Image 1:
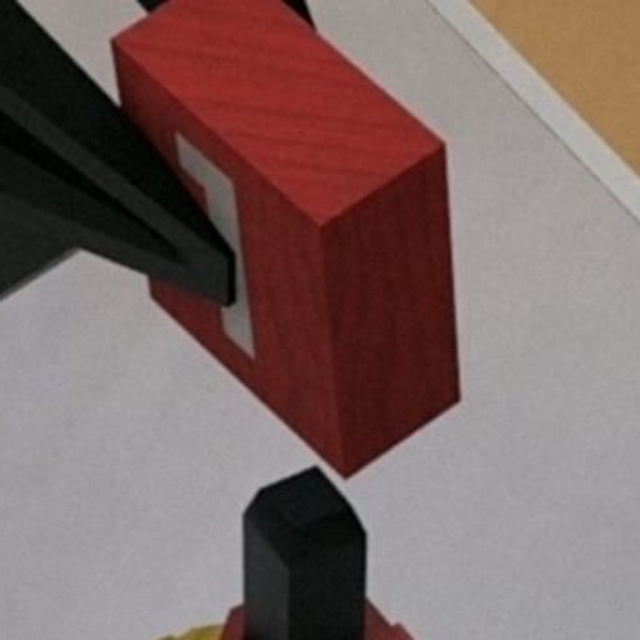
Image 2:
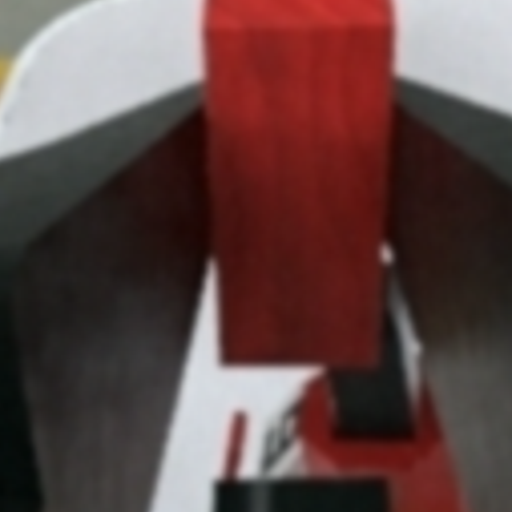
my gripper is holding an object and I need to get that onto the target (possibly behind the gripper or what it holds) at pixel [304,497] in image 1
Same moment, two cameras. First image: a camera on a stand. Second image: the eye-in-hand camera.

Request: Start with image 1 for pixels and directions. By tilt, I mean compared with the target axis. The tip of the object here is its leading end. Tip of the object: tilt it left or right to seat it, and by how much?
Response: Left by 4°
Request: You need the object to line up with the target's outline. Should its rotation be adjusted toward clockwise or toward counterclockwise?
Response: It should be adjusted toward clockwise.
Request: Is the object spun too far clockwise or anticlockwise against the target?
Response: anticlockwise
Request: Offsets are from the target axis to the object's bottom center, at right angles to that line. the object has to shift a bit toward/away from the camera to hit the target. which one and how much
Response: toward, 11 mm
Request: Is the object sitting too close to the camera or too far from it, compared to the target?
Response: Too far
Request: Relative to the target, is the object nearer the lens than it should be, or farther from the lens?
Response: Farther
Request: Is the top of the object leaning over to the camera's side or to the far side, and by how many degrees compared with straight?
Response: To the camera's side, 8 degrees.
